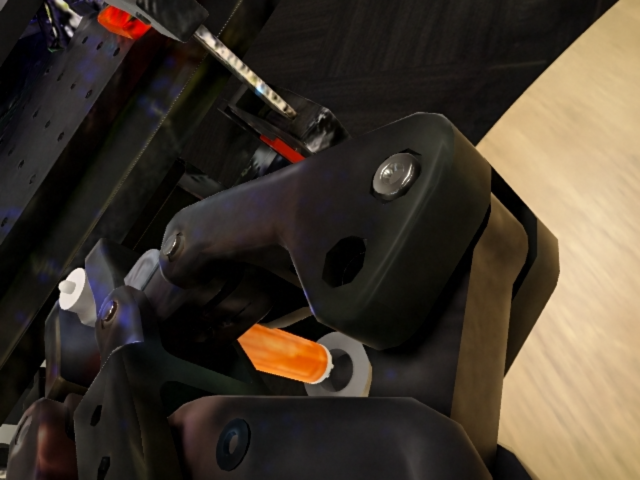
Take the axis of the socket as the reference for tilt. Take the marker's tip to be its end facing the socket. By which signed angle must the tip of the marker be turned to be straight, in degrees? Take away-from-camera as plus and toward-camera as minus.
+2°
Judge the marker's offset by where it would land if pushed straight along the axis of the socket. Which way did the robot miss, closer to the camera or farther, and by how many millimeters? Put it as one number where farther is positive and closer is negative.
+5.5 mm
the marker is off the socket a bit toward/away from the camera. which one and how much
away, 5.5 mm
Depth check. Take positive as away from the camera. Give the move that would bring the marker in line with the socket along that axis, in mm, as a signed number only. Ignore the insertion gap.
-5.5
